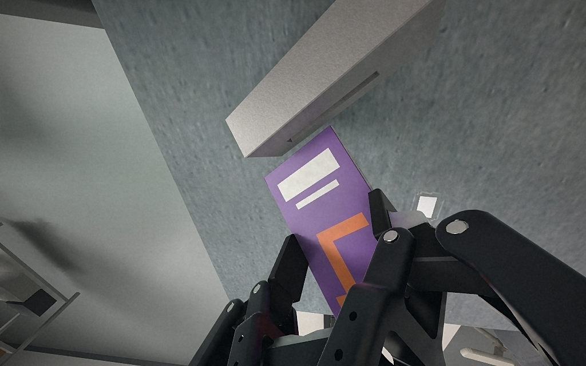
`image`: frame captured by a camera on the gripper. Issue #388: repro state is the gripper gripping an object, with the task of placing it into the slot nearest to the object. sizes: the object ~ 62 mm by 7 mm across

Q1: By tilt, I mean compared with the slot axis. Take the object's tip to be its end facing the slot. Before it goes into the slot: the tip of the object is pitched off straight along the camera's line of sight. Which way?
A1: Away from the lens
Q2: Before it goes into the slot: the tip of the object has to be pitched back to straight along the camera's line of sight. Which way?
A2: Toward the lens
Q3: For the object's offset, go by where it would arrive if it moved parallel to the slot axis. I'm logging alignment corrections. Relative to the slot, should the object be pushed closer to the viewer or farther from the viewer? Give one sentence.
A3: It should be pushed closer to the viewer.
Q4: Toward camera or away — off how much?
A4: 17.1 mm away from the camera.
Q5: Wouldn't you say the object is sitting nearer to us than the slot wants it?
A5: No
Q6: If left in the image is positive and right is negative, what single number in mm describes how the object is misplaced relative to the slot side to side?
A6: +31.0 mm
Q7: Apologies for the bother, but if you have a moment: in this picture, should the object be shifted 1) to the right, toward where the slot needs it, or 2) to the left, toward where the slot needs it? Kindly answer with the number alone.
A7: 1
